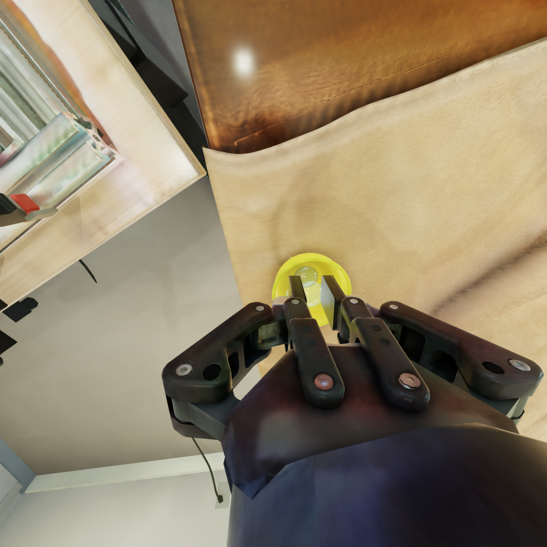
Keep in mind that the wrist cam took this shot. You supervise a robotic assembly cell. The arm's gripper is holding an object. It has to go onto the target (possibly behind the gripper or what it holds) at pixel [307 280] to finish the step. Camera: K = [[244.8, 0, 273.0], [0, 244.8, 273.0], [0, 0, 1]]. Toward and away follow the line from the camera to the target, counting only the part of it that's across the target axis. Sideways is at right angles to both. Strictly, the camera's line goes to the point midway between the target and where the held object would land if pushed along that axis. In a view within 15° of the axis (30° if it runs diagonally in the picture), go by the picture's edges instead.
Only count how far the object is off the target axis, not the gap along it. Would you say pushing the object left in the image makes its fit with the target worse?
Yes
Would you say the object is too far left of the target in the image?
Yes
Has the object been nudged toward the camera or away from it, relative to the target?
Toward it
